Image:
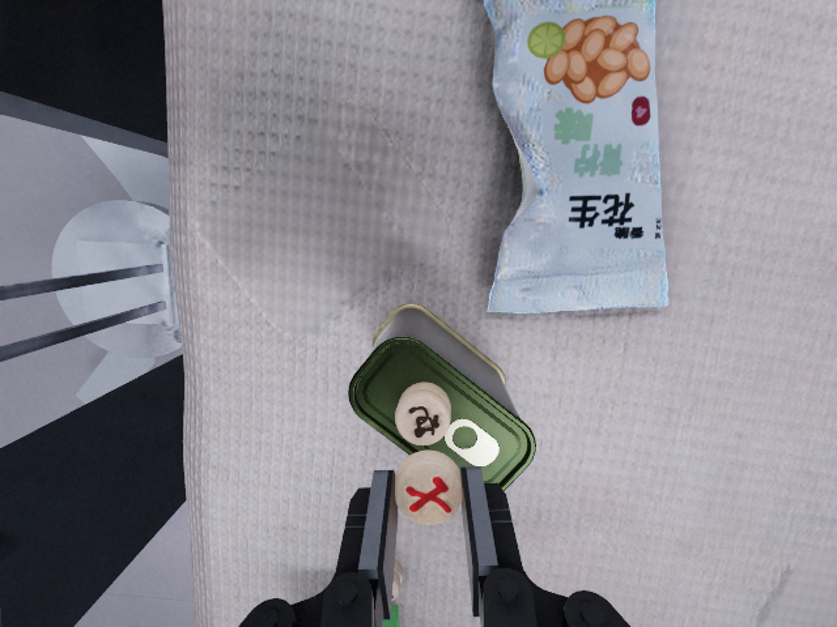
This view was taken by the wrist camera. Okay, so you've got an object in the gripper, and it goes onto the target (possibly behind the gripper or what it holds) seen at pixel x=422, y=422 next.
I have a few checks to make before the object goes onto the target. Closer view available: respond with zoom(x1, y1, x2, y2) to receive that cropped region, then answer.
zoom(330, 290, 540, 500)
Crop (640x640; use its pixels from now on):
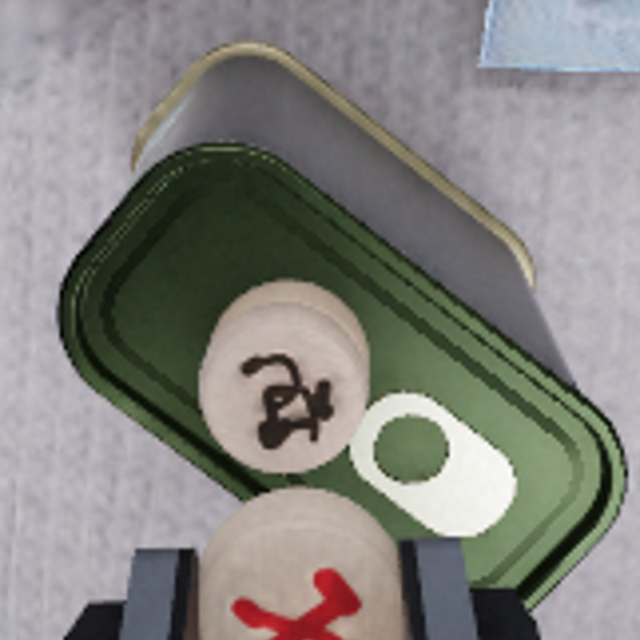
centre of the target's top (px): (282, 402)
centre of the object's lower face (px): (301, 576)
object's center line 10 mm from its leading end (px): (300, 622)
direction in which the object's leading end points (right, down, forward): [0.03, -0.13, 0.99]
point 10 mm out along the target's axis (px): (281, 435)
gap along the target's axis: 34 mm
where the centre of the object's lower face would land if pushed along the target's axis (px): (302, 440)
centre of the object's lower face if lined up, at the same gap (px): (277, 531)
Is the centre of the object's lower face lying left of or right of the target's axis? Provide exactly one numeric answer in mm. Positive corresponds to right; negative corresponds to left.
3
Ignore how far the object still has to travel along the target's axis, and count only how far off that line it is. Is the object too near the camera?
No
